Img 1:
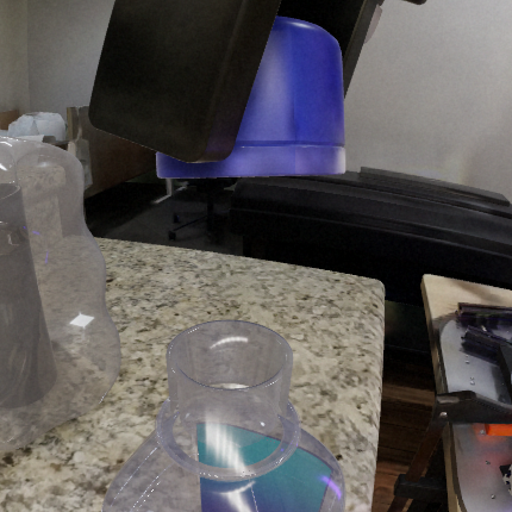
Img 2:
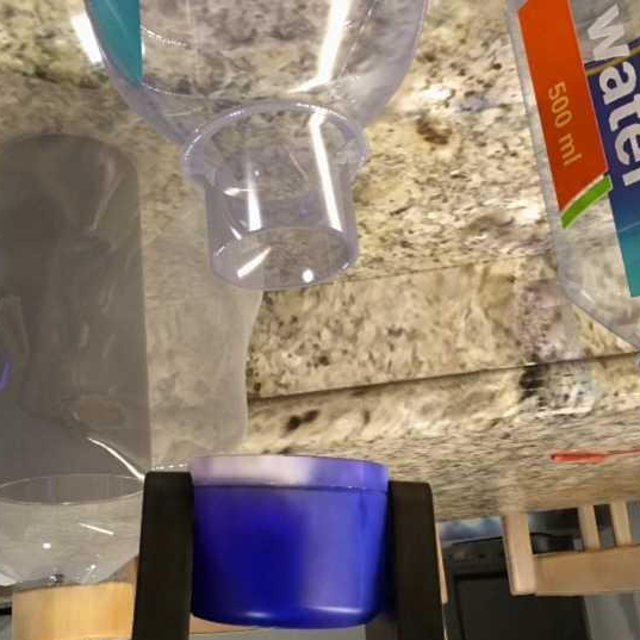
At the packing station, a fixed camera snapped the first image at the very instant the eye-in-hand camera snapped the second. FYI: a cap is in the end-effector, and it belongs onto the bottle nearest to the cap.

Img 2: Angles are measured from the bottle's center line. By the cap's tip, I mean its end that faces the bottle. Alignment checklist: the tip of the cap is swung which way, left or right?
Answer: right
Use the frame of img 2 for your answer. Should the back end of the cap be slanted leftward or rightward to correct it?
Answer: It should be slanted rightward.
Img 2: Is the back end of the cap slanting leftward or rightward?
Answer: It slants leftward.
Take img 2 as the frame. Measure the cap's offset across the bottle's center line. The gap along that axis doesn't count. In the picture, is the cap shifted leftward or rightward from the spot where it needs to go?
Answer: It's shifted leftward.
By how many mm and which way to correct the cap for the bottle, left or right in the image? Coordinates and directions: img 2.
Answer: 2.8 mm right
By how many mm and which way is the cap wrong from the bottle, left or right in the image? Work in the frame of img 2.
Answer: 2.8 mm left
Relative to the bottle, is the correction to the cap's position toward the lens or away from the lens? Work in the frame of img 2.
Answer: Away from the lens
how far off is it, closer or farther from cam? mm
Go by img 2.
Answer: closer, 1.8 mm
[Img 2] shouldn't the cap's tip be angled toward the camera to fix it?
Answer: no
